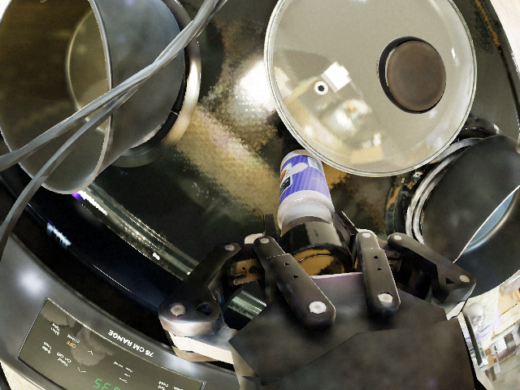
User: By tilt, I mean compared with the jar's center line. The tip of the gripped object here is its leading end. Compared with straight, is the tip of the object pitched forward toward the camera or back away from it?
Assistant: The tip is pitched back away from the camera.

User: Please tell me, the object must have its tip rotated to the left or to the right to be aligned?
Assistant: To the right.

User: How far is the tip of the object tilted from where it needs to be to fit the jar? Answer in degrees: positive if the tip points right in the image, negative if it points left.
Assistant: -7°

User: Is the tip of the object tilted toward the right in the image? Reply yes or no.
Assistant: no

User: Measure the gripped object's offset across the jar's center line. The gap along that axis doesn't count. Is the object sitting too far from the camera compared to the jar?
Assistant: No

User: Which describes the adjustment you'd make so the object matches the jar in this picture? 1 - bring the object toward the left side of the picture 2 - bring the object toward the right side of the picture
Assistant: 1

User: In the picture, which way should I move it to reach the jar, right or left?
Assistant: left
